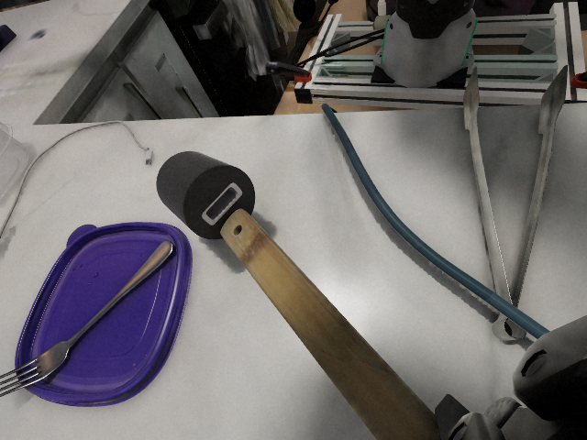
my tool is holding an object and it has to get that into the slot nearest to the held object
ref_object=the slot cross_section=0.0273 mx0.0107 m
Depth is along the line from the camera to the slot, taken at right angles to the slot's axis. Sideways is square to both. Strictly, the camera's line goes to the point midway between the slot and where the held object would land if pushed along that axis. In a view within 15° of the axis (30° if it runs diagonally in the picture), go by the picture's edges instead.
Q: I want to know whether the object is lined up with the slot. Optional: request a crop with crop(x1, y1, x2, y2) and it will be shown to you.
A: crop(190, 150, 340, 300)
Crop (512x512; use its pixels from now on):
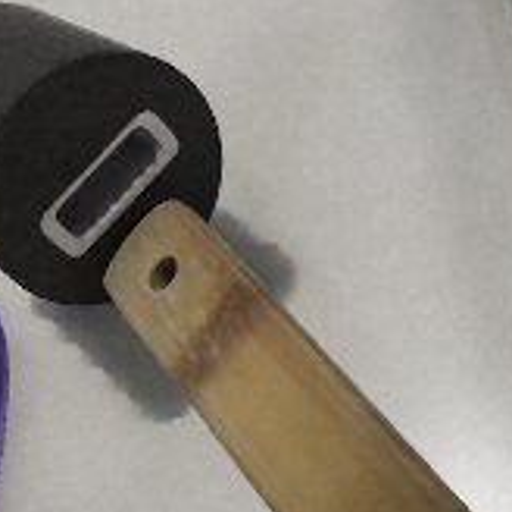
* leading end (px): (140, 239)
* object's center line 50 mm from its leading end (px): (246, 364)
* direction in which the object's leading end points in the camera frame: [-0.55, -0.45, 0.71]
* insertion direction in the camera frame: [-0.65, -0.34, 0.68]
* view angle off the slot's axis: 32°
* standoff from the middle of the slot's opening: 3.3 mm
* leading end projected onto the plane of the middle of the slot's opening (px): (133, 234)
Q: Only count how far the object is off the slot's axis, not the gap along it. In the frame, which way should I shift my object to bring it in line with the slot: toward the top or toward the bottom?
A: top
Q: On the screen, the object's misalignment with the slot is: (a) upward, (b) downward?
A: (b) downward
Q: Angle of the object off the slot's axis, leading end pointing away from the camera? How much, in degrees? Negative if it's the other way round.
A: +1
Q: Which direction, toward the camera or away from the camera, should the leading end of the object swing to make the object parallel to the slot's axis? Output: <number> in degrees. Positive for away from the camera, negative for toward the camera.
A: -1
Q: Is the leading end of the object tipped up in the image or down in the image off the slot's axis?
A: up
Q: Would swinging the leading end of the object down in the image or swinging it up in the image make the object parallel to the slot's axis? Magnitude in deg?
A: down, 9°
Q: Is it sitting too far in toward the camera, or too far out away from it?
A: Too far out away from it
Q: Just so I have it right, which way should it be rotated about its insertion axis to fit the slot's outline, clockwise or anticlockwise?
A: Clockwise
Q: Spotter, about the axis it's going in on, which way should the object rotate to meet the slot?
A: Clockwise
